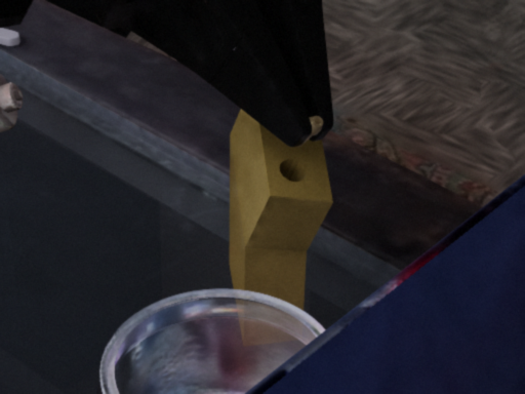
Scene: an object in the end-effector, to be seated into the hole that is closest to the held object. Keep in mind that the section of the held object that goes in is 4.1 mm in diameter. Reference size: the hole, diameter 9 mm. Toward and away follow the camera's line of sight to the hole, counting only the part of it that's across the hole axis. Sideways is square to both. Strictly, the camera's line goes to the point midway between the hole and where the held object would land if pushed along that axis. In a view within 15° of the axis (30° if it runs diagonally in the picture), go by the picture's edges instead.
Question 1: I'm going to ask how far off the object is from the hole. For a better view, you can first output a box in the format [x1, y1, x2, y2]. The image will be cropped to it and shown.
[200, 60, 360, 220]
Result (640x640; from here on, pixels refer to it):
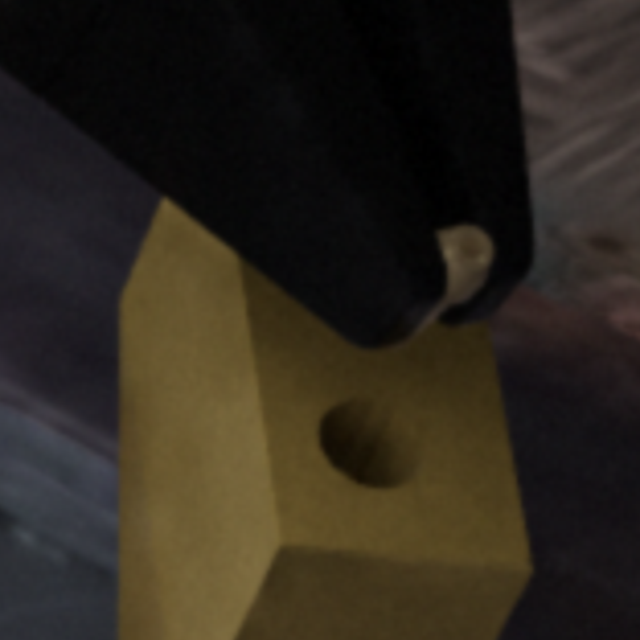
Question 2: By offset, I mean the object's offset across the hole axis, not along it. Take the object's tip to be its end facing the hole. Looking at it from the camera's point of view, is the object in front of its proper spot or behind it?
front
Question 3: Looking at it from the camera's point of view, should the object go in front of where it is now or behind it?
behind
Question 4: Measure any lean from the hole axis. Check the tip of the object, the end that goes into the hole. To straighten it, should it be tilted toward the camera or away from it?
Toward the camera
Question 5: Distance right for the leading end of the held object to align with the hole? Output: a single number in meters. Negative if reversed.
0.0031
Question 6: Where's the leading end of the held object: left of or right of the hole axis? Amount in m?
Left, 0.0031 m
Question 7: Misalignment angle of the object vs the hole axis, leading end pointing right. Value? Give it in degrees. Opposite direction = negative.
-12
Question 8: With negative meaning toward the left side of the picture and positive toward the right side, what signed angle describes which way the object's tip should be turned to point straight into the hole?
+12°
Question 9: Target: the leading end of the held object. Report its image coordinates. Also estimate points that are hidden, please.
[384, 328]
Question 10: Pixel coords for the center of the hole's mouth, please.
[371, 444]
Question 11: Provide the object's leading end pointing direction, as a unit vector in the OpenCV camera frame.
[-0.40, 0.37, 0.84]
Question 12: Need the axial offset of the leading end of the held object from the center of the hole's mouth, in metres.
0.0172 m
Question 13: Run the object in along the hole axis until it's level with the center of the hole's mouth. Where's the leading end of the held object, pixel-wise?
[321, 461]
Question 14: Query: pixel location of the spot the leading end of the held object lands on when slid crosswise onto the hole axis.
[436, 311]
